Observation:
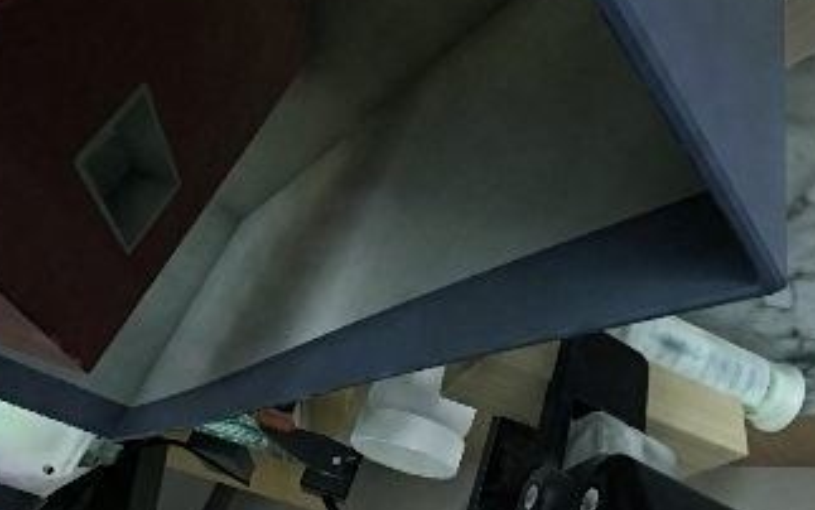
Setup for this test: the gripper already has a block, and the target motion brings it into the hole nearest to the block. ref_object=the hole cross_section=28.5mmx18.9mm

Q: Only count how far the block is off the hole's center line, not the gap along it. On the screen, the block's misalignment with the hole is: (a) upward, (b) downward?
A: (b) downward
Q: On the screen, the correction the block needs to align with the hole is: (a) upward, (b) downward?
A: (a) upward
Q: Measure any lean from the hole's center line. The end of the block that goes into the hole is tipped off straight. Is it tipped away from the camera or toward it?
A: toward
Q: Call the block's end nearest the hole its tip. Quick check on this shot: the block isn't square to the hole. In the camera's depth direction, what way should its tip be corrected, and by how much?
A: Away from the camera, 12°
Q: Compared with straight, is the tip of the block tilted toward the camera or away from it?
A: The tip is tilted 12° toward the camera.
